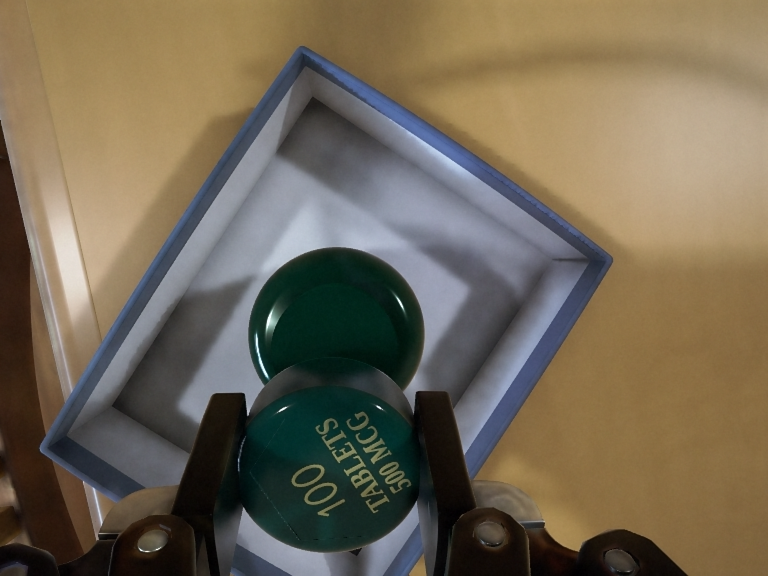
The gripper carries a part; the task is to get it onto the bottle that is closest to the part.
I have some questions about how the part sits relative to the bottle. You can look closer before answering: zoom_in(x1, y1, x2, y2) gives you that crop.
zoom_in(120, 106, 590, 576)
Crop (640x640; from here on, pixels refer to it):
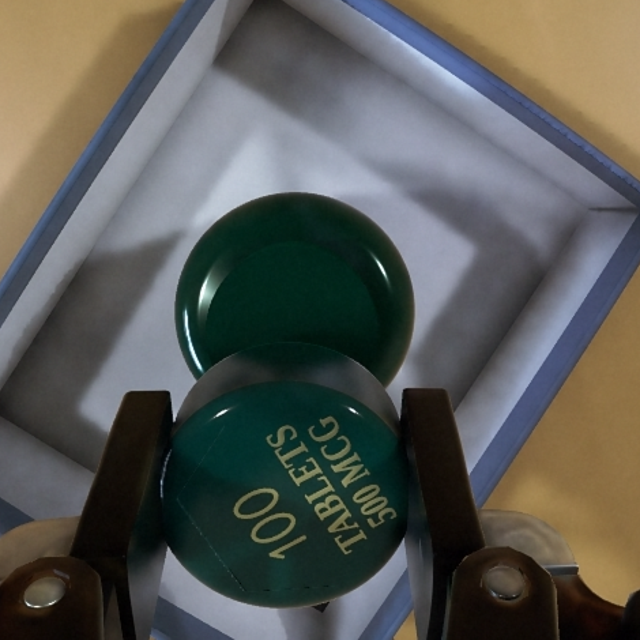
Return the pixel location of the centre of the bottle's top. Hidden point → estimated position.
[292, 332]
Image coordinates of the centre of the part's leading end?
[288, 446]
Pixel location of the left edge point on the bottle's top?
[204, 333]
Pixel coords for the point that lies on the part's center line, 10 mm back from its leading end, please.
[286, 477]
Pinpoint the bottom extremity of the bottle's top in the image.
[292, 418]
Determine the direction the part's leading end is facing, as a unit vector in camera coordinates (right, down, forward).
[-0.05, -0.28, 0.96]
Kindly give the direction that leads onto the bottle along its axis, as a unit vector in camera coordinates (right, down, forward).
[-0.05, -0.06, 1.00]
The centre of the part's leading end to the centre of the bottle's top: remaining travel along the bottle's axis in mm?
Unclear from nearly end-on: probably 0 to 11 mm. A look from the side would settle it.
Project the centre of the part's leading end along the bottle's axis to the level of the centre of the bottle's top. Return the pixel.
[289, 434]
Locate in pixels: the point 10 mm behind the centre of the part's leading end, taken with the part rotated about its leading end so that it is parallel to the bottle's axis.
[286, 464]
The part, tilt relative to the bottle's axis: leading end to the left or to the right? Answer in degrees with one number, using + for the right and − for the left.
0
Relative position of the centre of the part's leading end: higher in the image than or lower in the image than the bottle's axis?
lower
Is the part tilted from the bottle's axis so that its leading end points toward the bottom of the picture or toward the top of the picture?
up
